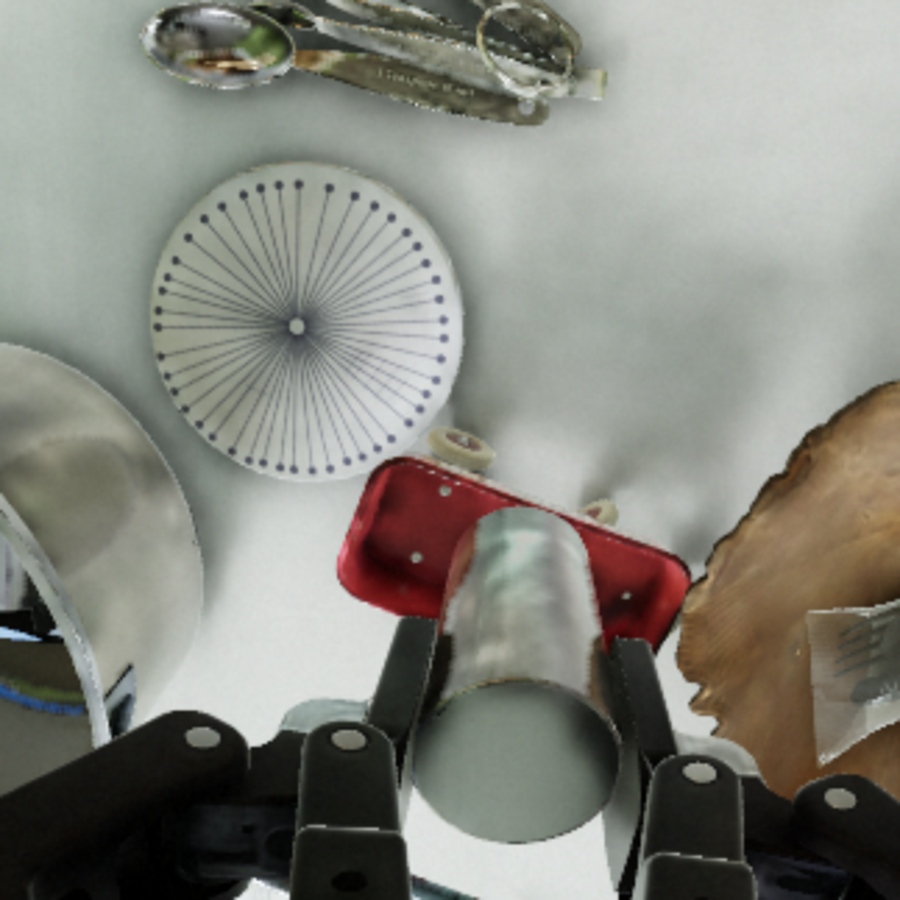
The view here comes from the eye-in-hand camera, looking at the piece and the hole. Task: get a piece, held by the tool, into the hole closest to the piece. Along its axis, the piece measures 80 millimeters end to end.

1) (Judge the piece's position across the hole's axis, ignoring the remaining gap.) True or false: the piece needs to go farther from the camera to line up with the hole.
True
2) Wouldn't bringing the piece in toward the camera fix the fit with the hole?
No
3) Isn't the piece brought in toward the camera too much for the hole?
Yes
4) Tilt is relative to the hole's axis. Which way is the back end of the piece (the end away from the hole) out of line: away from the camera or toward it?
Toward it
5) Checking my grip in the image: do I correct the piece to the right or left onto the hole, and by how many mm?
Left, 1.5 mm
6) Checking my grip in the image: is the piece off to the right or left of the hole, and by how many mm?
Right, 1.5 mm
